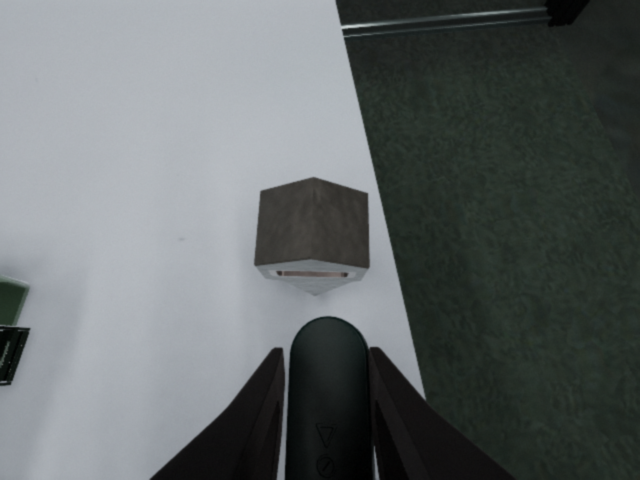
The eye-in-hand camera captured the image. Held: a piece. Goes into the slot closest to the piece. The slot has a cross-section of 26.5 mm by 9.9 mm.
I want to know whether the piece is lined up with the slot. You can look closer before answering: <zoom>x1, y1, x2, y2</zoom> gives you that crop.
<zoom>190, 120, 550, 480</zoom>
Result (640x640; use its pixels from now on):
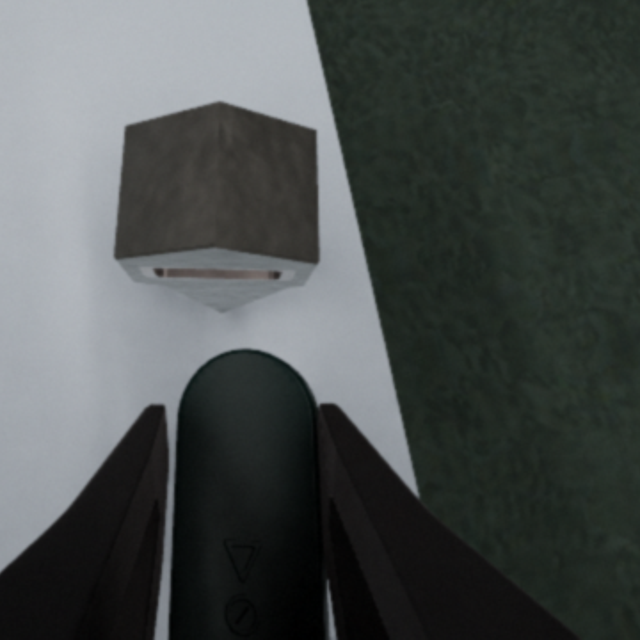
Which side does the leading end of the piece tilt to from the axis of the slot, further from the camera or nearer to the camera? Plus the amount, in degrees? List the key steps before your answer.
Leading end at (248, 350)
30 mm back along its center line: (248, 524)
If it were straight, that would be at (246, 523)
The difference has a component of 0.9 px nearer to the camera
At about 1.14 px/mm, that's 0.9 / 1.14 = 0.8 mm
Its back end leans asin(0.8 / 30) = 2° that way, so its leading end points further from the camera
Answer: Further, 2 deg
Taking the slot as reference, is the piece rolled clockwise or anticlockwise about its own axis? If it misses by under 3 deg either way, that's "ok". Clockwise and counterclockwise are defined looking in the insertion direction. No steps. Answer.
Anticlockwise
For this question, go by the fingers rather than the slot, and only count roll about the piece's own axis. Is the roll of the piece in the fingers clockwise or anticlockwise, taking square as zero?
Anticlockwise
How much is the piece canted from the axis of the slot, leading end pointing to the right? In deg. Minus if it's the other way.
-1
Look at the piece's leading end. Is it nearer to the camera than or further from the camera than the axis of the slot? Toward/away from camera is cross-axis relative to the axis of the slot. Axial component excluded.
Nearer
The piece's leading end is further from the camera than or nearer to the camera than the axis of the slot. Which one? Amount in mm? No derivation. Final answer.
Nearer, 5.3 mm
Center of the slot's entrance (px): (217, 274)
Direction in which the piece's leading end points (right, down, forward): [0.01, -0.94, 0.33]
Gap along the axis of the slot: 16.1 mm
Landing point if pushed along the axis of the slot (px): (250, 269)
